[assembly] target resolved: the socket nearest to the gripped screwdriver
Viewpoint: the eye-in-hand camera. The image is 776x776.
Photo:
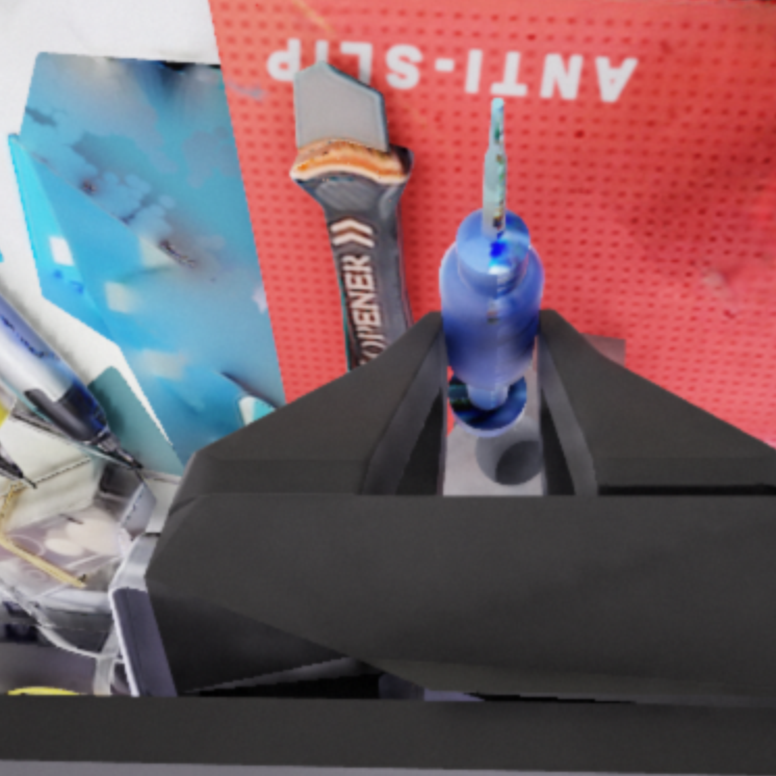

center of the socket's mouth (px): [511, 449]
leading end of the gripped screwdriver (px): [487, 401]
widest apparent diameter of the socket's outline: 75 px
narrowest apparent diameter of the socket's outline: 71 px
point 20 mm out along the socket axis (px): [493, 424]
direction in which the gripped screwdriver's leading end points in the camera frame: [0.04, 0.30, 0.95]
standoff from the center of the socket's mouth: 18.5 mm
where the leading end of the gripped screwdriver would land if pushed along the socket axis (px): [504, 426]

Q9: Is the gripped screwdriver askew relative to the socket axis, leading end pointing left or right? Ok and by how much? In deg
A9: left, 13 degrees

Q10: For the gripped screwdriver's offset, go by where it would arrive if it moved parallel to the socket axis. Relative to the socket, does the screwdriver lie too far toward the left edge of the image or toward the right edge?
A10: It lies too far toward the left edge.

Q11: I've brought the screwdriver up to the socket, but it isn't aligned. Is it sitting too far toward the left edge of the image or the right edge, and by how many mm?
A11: The left edge, 1.7 mm

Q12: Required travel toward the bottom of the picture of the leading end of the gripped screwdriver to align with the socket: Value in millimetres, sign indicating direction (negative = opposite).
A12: 5.7

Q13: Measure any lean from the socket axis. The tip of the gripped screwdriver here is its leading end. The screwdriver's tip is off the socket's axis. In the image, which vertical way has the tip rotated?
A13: Up
